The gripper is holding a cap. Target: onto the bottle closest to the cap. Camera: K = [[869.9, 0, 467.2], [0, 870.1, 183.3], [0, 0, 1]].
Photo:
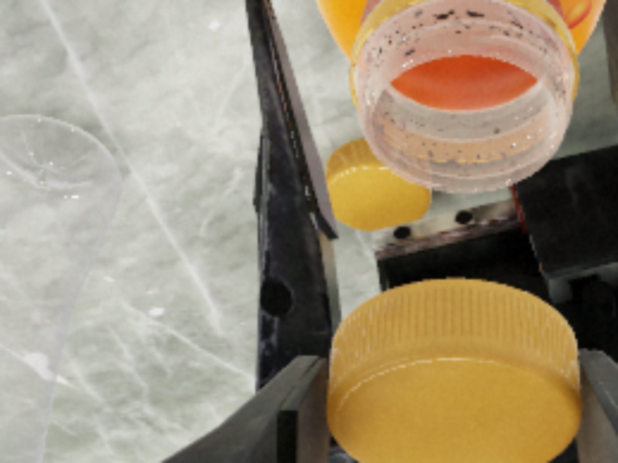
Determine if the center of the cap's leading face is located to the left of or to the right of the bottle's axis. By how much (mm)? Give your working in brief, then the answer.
Leading end at (454, 357), bottle at (465, 127)
Gap along the axis ≈ 30.7 mm
Pushed straight on, it lands at (453, 213)
Its miss has a component of 13.7 px left
Scale that way ≈ 5.6 px/mm
Offset = 13.7 / 5.6 = 2.4 mm
Answer: left, 2.4 mm
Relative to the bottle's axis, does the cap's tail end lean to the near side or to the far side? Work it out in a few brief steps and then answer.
If it were straight, the cap would be seen about 60° from end-on
It's seen about 55° from end-on
Its tail end leans 60 - 55 = 5° to the near side, so its leading end points to the far side
Answer: near side
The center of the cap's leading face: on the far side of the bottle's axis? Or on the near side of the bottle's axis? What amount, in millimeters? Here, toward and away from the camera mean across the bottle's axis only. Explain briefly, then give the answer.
Leading end at (454, 357), bottle at (465, 127)
Gap along the axis ≈ 30.7 mm
Pushed straight on, it lands at (453, 213)
Its miss has a component of 85.8 px to the far side
Scale that way ≈ 3.76 px/mm
Offset = 85.8 / 3.76 = 22.8 mm
Answer: far side, 22.8 mm
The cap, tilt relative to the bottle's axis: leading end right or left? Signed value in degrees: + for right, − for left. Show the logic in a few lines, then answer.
Leading end at (454, 357)
10 mm back along its center line: (454, 410)
If it were straight, that would be at (455, 413)
The difference has a component of 0.5 px left
At about 6.37 px/mm, that's 0.5 / 6.37 = 0.1 mm
Its tail end leans asin(0.1 / 10) = 1° that way, so its leading end points right
Answer: +1
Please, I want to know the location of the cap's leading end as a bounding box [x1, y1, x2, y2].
[331, 277, 576, 422]
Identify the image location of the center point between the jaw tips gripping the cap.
(454, 349)
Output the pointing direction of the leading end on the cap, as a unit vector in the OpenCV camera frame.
[-0.01, -0.69, 0.72]
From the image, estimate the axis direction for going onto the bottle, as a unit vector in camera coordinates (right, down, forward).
[-0.02, -0.75, 0.66]
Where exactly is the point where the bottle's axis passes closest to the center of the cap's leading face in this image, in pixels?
(469, 276)
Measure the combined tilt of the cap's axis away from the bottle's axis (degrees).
5°
